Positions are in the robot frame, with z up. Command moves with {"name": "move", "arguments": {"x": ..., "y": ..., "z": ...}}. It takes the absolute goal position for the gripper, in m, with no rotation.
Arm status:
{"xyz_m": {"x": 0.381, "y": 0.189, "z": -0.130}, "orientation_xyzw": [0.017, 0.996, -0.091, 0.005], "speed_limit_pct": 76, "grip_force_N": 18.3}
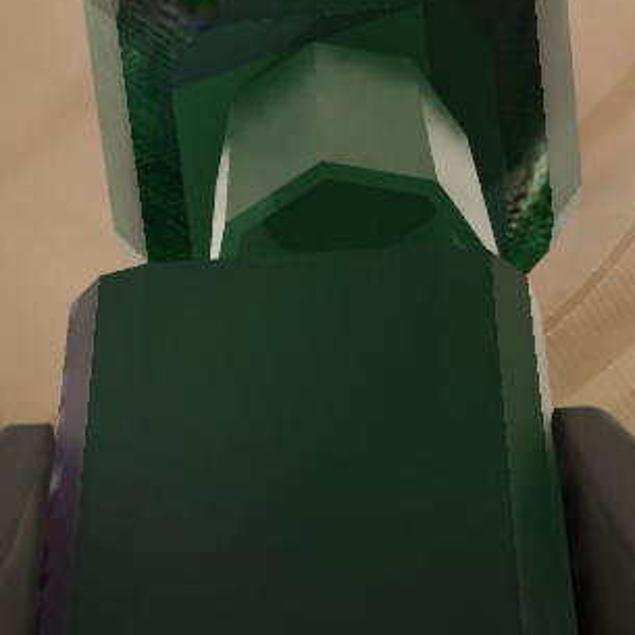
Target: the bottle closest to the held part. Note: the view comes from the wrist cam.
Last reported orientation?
[0.017, 0.996, -0.091, 0.005]
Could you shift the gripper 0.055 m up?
{"name": "move", "arguments": {"x": 0.381, "y": 0.189, "z": -0.075}}
